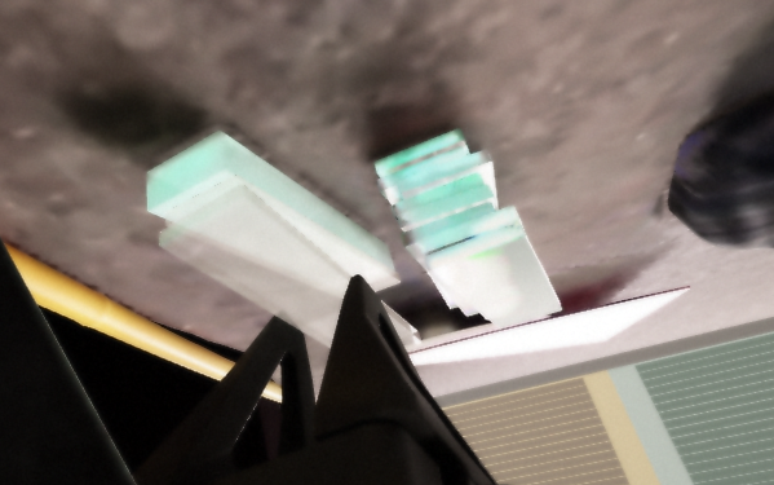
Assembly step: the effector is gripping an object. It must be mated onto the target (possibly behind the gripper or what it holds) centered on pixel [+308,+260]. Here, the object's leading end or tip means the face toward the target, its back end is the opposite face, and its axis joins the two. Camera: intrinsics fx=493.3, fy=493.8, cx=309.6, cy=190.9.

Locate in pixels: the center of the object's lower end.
[315, 291]
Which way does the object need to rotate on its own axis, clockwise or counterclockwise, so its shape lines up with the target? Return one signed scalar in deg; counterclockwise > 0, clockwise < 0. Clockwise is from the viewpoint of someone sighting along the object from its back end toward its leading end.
1
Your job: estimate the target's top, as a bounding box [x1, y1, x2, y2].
[162, 187, 402, 302]
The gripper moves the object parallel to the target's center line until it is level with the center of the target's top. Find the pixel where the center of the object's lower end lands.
[307, 251]
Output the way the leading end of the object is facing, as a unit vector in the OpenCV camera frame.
[-0.15, -0.72, 0.68]
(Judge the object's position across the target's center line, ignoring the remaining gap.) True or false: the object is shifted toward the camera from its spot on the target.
True
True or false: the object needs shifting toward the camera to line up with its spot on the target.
False
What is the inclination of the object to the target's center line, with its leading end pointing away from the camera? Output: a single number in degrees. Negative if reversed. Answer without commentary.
12
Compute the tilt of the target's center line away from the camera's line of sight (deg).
67
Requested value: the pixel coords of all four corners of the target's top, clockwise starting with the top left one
[162, 226], [238, 187], [402, 282], [348, 302]
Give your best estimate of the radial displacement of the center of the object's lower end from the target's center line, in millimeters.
9
